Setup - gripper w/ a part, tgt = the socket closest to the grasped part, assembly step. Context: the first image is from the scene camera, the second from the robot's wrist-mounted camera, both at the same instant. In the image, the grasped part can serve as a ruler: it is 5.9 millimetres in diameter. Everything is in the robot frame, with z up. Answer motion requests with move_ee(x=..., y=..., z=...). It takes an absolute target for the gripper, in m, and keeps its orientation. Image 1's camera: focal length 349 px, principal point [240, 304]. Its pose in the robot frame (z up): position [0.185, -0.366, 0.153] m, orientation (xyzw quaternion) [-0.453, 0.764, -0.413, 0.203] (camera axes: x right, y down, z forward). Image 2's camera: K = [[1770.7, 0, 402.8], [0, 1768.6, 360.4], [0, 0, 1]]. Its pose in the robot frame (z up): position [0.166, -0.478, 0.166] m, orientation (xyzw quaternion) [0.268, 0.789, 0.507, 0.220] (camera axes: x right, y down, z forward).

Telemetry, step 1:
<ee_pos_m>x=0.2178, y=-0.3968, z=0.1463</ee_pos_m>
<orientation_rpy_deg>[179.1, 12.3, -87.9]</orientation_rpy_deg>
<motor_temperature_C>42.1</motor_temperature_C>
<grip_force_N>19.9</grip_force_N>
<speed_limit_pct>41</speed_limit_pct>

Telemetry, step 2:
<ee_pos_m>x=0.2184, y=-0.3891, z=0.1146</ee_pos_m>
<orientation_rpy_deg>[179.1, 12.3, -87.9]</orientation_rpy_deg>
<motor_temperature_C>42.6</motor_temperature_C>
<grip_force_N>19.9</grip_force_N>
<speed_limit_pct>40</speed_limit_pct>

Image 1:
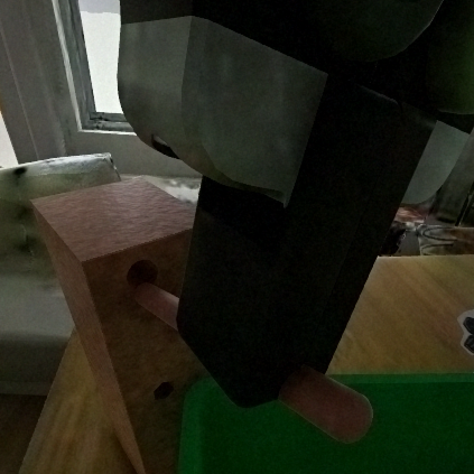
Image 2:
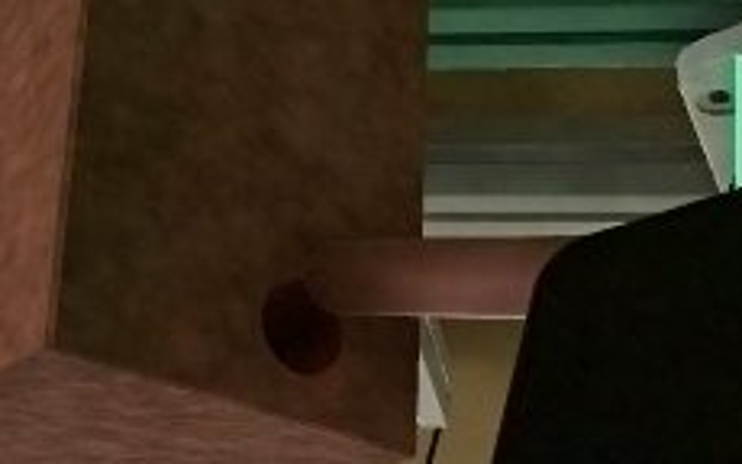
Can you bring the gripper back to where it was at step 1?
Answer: move_ee(x=0.2178, y=-0.3968, z=0.1463)
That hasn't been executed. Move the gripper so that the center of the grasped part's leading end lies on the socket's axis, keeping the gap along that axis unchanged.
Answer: move_ee(x=0.2185, y=-0.3899, z=0.1190)
